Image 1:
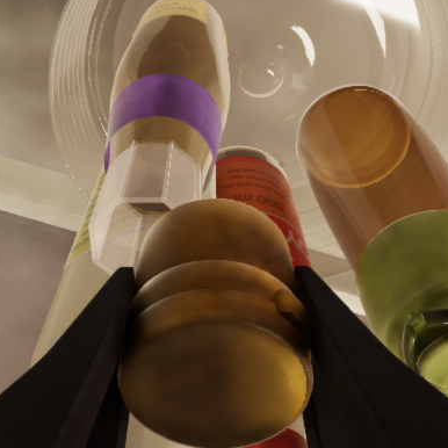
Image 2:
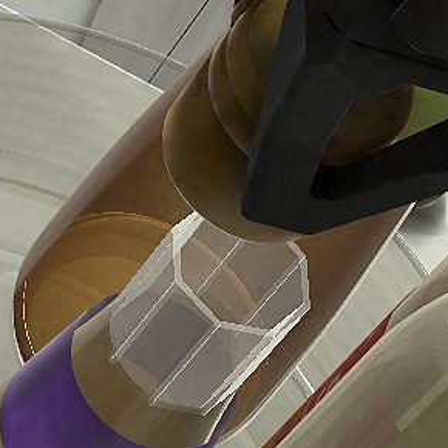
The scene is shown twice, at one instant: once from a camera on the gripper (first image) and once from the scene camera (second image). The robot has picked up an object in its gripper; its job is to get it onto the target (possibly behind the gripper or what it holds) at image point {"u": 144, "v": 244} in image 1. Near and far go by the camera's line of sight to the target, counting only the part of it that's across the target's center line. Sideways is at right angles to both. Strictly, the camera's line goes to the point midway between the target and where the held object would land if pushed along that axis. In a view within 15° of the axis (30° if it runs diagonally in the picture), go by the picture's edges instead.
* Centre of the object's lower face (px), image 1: (214, 259)
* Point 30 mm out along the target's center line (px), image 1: (126, 343)
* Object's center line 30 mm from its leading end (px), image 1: (215, 373)
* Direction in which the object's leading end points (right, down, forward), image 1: [0.03, -0.41, 0.91]
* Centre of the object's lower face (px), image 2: (246, 163)
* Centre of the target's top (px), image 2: (241, 268)
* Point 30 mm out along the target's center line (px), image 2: (316, 180)
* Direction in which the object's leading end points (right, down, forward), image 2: [-0.41, 0.46, 0.79]
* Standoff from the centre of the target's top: 7.9 mm
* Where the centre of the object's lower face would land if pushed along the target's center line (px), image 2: (228, 186)
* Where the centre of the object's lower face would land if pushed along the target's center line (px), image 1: (214, 238)

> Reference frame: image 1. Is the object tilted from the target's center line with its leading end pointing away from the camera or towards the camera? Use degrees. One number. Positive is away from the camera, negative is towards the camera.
0

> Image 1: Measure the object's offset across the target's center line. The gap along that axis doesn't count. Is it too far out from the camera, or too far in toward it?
Too far in toward the camera, 3.4 mm.

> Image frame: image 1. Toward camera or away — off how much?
3.4 mm toward the camera.

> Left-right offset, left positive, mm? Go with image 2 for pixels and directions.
11.2 mm

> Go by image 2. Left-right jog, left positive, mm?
-11.2 mm
